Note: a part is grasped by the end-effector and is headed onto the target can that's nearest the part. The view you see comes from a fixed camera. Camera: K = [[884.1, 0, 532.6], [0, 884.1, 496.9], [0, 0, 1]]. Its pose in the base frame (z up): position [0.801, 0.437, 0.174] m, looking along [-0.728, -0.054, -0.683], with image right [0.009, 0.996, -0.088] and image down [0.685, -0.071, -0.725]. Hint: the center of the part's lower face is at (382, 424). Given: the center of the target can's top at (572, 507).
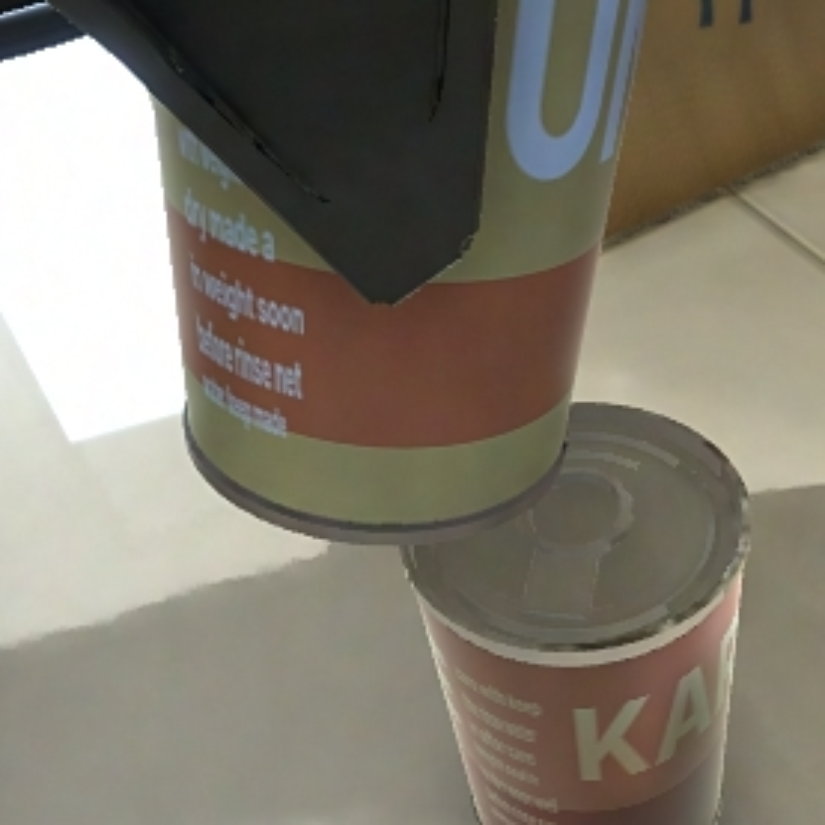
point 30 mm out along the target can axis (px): (558, 341)
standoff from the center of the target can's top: 0.0160 m
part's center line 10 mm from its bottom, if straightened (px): (368, 367)
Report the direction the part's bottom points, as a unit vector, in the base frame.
[0.09, -0.23, -0.97]
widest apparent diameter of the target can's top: 355 px
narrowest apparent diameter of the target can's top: 249 px
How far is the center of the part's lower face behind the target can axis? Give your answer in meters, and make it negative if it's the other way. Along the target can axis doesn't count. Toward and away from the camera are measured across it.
0.0073
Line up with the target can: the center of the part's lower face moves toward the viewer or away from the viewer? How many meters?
0.0073 m toward
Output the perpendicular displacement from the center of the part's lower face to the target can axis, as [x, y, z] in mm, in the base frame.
[3.5, 26.3, 0.0]
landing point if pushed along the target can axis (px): (403, 504)
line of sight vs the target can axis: 46°
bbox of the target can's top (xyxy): [398, 400, 752, 650]
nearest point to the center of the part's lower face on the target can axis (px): (565, 426)
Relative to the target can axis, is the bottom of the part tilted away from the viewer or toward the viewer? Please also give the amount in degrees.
3° toward
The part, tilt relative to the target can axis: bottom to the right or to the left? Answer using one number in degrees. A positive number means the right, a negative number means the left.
-14
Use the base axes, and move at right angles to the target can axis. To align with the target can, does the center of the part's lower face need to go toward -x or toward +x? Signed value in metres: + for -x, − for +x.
-0.0035
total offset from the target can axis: 0.0266 m
